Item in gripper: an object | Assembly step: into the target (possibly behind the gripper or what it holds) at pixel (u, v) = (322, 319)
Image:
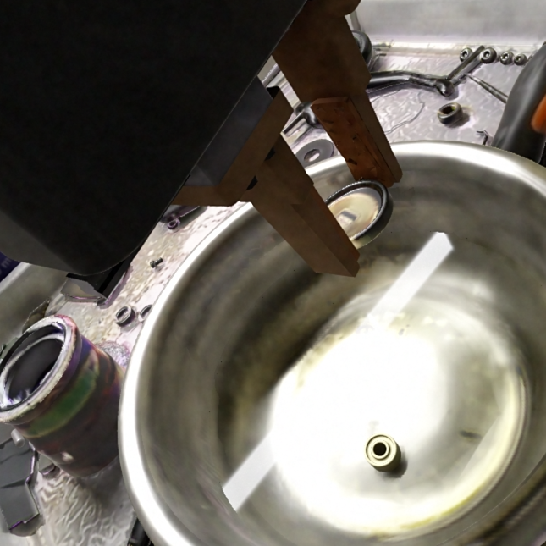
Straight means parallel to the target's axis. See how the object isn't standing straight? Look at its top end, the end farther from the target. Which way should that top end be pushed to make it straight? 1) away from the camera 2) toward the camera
2
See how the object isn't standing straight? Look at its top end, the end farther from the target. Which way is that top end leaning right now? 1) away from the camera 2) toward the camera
1
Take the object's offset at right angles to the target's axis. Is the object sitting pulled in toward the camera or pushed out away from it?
Pushed out away from the camera, 23 mm.
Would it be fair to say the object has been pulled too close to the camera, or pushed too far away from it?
pushed
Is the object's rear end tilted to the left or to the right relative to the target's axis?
Left
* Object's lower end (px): (351, 222)
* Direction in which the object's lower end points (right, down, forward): [0.63, 0.63, 0.45]
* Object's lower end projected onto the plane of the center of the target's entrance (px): (356, 229)
